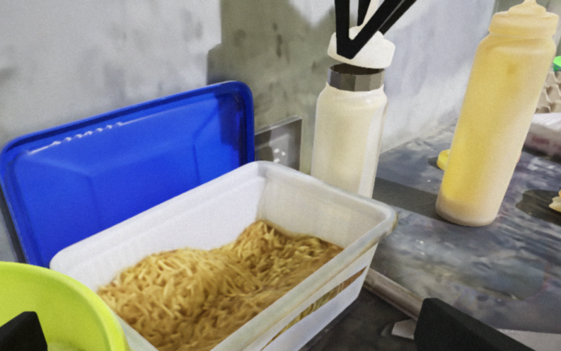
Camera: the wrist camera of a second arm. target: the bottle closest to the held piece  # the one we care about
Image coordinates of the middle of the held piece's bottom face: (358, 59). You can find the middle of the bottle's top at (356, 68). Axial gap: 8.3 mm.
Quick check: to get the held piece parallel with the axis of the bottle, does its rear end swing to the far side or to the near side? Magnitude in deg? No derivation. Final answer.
Far side, 1 deg

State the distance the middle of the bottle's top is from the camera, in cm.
45.2 cm

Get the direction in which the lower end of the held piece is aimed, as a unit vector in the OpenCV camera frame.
[-0.12, 0.81, 0.58]

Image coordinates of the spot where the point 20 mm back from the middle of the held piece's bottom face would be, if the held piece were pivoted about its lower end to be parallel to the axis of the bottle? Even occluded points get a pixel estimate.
(361, 35)

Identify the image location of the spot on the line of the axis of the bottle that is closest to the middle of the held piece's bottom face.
(357, 59)

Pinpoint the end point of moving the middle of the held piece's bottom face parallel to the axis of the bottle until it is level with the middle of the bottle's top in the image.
(357, 68)
